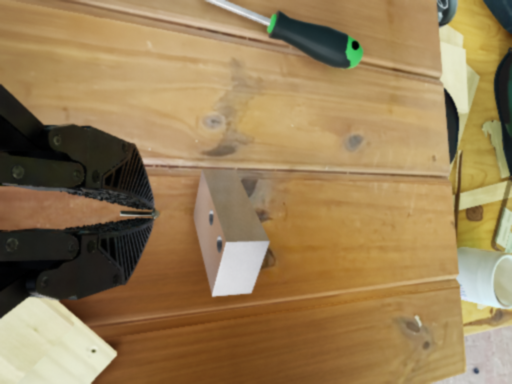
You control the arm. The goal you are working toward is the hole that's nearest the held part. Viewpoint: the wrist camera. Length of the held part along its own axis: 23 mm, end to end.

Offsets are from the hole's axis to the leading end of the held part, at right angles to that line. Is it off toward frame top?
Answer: Yes
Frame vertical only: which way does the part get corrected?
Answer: Toward the bottom
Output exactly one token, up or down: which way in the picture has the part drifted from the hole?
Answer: up
